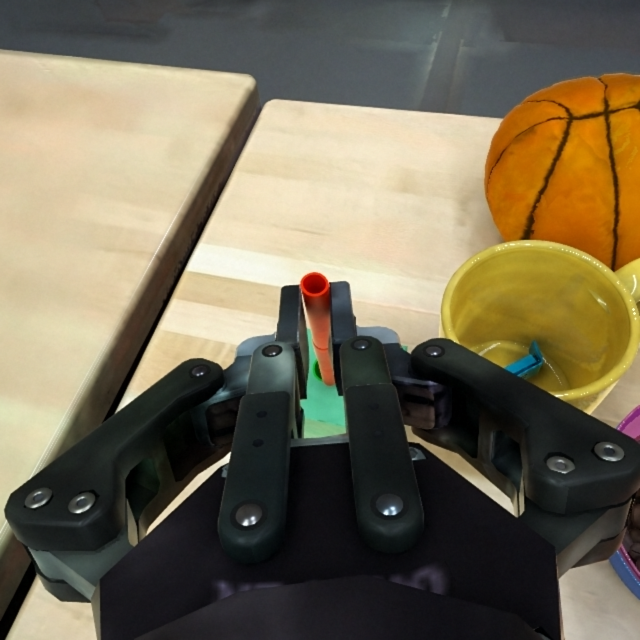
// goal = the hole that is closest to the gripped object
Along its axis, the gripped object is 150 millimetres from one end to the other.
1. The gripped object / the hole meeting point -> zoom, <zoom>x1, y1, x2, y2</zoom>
<zoom>280, 320, 380, 420</zoom>
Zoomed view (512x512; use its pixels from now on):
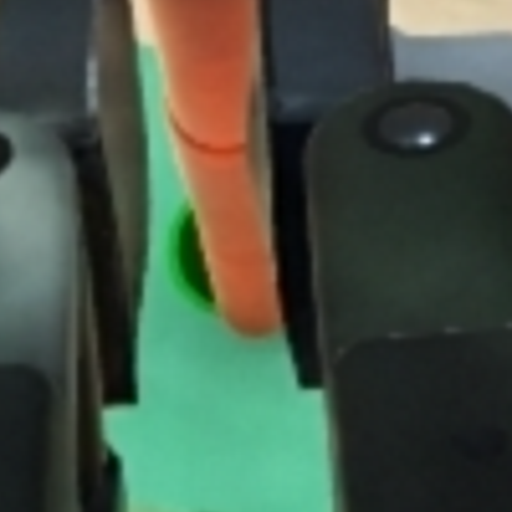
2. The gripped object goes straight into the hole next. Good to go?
No. Tilt the gripped object's top 15 deg away from the viewer, pivoting on its leading end. Move the gripped object 0.7 cm away from the viewer. Then guide it straight in.
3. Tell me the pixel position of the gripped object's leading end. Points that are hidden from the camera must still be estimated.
(257, 293)
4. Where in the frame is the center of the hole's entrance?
(243, 244)
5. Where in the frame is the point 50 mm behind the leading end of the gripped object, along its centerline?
(239, 189)
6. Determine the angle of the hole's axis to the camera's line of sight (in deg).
28 deg
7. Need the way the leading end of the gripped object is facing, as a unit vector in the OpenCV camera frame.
[0.05, 0.29, 0.96]
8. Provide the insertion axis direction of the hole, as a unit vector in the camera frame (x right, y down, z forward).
[0.12, 0.52, 0.84]
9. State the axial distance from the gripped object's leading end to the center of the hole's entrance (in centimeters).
0.2 cm
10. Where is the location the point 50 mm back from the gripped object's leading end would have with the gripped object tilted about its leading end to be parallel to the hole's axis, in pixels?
(204, 62)
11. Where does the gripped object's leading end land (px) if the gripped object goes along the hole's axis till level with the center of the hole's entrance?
(259, 302)
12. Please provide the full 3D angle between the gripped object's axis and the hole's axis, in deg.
15 deg
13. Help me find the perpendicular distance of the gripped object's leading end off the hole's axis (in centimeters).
0.7 cm
